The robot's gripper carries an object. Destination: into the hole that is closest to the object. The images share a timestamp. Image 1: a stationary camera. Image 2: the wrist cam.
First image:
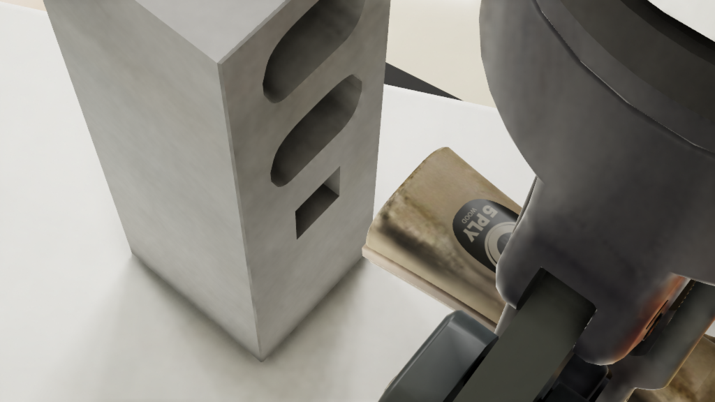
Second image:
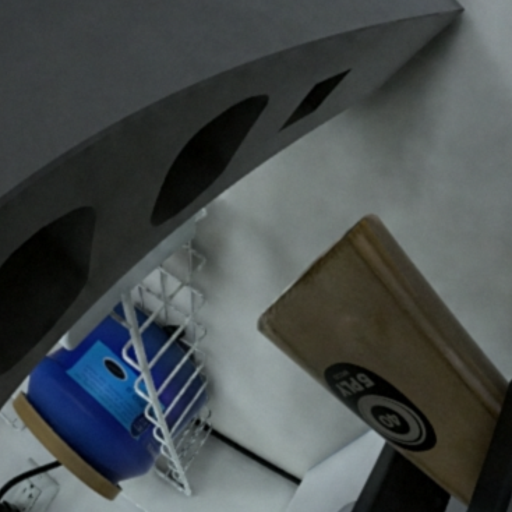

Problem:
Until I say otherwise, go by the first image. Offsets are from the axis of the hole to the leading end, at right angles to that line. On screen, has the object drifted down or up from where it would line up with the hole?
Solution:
Down
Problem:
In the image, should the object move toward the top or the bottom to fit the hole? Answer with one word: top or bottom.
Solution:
top
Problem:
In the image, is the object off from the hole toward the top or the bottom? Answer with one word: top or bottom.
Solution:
bottom
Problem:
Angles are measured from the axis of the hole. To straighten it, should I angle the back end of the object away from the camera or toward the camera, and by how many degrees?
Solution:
Away from the camera, 3.2 degrees
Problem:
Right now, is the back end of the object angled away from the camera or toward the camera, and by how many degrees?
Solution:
Toward the camera, 3.2 degrees
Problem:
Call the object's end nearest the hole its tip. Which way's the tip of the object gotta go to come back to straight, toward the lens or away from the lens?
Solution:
Toward
